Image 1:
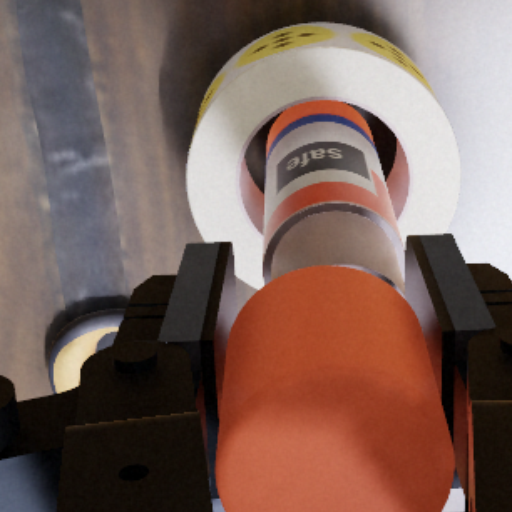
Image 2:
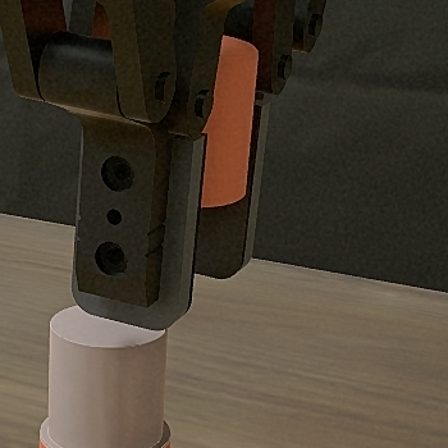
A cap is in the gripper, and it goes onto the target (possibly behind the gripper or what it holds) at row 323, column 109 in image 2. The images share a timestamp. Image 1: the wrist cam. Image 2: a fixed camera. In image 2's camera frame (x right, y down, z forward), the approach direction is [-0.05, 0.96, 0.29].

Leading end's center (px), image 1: (326, 356)
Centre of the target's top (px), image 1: (342, 329)
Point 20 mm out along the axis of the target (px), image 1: (349, 392)
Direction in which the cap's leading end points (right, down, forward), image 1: [-0.05, -0.34, 0.94]
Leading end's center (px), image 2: (176, 186)
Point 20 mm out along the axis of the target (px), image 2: (112, 230)
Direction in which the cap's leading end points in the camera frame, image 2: [-0.09, 0.95, 0.30]
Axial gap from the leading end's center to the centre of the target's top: 30.0 mm
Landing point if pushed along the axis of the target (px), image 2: (170, 328)
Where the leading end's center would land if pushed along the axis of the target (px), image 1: (318, 265)
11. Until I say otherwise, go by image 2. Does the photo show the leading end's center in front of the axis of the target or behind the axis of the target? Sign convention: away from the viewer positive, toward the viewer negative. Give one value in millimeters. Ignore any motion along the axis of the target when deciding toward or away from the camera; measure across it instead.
-1.5
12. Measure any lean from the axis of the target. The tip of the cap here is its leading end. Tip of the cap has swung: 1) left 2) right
1
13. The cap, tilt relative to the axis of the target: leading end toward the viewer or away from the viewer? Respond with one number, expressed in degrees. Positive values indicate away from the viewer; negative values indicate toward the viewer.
1
